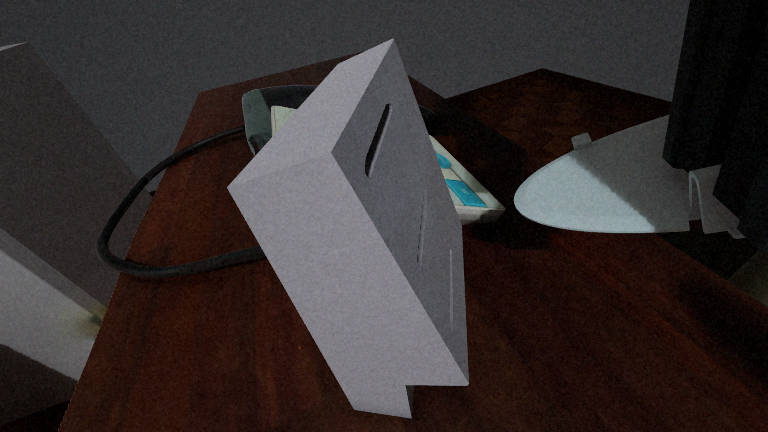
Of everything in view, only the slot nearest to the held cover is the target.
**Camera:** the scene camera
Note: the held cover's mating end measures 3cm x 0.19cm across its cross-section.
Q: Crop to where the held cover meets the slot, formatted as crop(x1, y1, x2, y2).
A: crop(220, 12, 640, 432)
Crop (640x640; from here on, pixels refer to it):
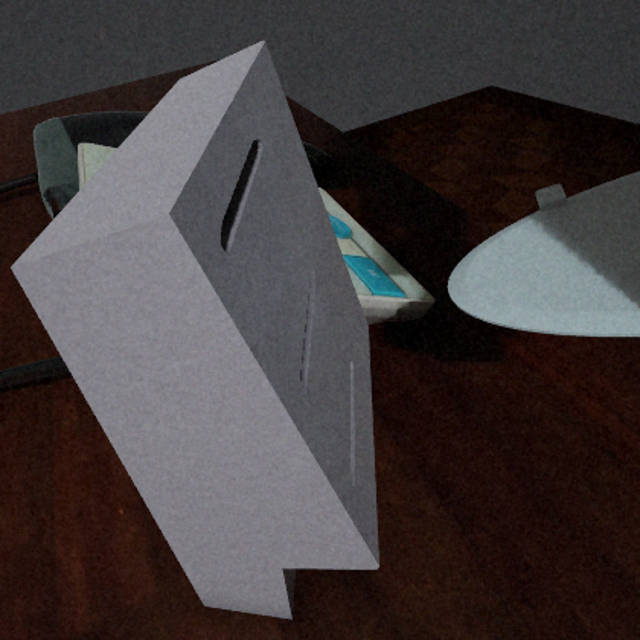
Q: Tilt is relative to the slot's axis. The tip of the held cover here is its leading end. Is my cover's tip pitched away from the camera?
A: Yes.
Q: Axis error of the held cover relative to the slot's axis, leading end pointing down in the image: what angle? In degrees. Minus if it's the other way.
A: 2
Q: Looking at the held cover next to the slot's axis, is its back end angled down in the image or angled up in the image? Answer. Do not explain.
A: up
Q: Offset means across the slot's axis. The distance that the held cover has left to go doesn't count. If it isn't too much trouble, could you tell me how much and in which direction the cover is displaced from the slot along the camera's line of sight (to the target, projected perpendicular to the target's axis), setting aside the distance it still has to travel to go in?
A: 4.4 mm away from the camera
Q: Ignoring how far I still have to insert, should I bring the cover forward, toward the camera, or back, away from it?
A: I should bring it forward.
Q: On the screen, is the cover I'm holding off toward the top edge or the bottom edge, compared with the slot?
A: top
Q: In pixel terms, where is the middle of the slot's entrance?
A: (309, 322)
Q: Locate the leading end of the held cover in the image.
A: (448, 288)
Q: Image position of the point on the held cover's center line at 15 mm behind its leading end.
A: (556, 262)
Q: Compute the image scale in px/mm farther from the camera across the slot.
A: 1.6
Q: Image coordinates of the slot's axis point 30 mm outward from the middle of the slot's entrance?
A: (502, 284)
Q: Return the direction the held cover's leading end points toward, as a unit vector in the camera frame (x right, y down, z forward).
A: [-0.81, 0.22, 0.54]
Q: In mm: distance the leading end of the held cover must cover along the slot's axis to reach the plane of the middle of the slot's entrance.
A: 22.8 mm
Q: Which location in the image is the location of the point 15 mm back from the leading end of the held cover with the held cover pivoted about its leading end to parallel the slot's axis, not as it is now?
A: (554, 266)
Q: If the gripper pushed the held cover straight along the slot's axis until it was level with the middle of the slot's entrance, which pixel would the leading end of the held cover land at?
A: (314, 315)
